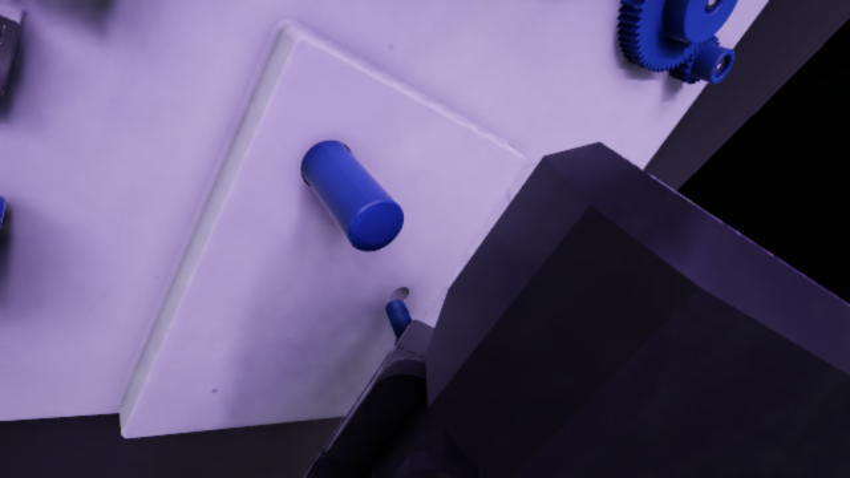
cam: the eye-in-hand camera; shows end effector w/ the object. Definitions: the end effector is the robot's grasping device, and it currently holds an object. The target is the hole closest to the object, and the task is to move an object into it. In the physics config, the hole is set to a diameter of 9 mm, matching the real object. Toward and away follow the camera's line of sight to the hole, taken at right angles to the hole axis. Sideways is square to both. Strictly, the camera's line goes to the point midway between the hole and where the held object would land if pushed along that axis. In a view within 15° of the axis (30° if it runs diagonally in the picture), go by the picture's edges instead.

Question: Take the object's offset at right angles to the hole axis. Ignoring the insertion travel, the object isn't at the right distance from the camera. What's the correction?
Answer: Move it farther from the camera.

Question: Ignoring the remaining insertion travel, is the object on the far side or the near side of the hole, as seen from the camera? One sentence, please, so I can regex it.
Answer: It is on the near side.

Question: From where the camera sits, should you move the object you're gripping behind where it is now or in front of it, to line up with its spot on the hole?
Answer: Behind

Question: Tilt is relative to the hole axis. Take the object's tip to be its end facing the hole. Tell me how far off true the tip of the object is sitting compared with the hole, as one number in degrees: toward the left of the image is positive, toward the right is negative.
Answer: -8°

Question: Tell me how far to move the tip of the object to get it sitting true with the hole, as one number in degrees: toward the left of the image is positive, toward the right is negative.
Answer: 8°

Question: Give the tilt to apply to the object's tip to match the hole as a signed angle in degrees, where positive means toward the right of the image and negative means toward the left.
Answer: -8°

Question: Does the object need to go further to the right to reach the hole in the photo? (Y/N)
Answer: Y

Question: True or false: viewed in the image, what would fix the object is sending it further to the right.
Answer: True

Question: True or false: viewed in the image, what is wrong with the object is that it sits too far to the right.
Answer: False

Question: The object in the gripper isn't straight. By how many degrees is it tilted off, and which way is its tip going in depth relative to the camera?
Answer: 8°, tip away from the camera

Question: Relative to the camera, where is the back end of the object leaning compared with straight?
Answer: Toward the camera

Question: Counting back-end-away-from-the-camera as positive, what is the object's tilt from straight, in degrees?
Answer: -8 degrees
